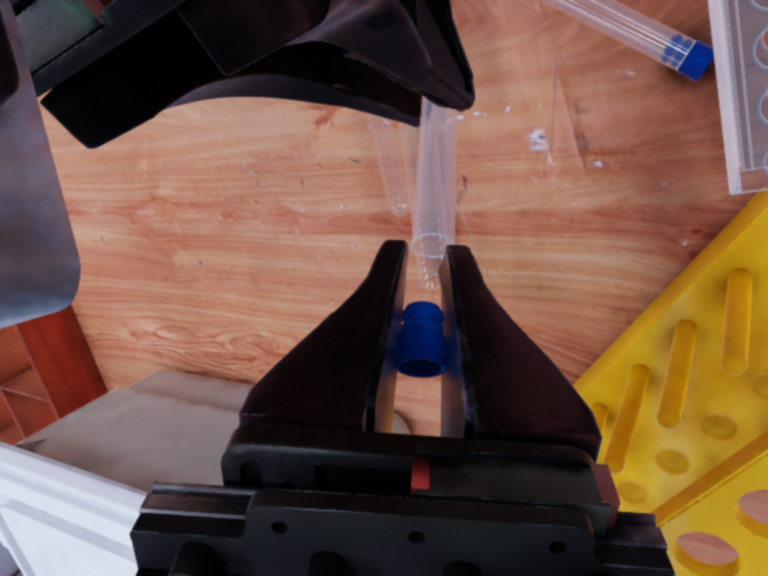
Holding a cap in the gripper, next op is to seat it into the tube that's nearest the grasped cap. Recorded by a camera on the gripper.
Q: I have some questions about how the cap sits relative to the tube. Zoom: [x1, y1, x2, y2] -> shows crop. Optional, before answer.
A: [300, 200, 510, 410]
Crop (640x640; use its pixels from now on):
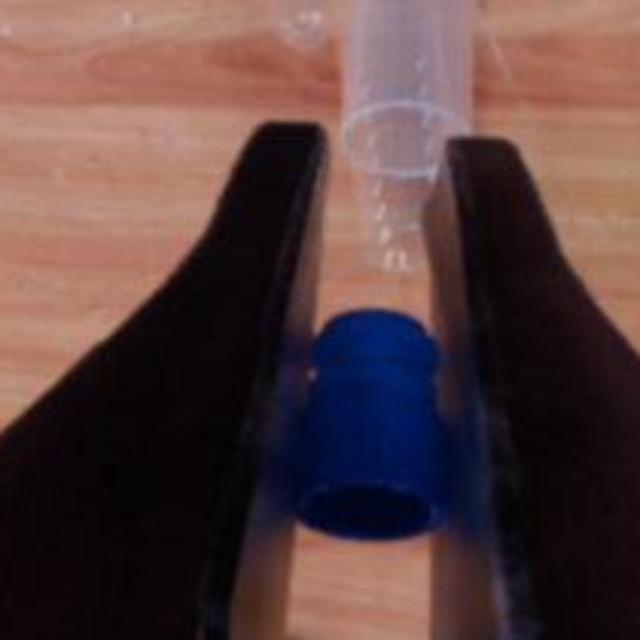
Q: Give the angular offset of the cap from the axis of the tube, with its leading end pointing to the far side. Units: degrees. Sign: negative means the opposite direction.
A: 1
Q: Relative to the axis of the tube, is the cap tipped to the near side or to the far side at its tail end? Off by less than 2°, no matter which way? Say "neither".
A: neither
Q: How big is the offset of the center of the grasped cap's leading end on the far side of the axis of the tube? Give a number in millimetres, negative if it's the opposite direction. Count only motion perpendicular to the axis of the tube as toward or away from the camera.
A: -0.2
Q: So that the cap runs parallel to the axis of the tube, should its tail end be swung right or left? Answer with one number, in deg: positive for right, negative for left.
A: -1
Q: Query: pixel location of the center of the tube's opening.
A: (405, 141)
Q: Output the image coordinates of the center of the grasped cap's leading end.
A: (374, 333)
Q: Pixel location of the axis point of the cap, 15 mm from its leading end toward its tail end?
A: (368, 494)
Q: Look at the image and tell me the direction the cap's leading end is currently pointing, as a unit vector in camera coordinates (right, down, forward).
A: [0.07, -0.87, 0.49]
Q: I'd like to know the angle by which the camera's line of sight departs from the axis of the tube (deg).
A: 57°
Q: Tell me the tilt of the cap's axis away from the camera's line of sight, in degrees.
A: 62°
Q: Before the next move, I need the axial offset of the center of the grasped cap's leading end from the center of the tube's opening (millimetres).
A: 20.1 mm
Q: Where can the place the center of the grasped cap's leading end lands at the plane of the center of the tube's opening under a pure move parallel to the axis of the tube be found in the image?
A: (384, 139)
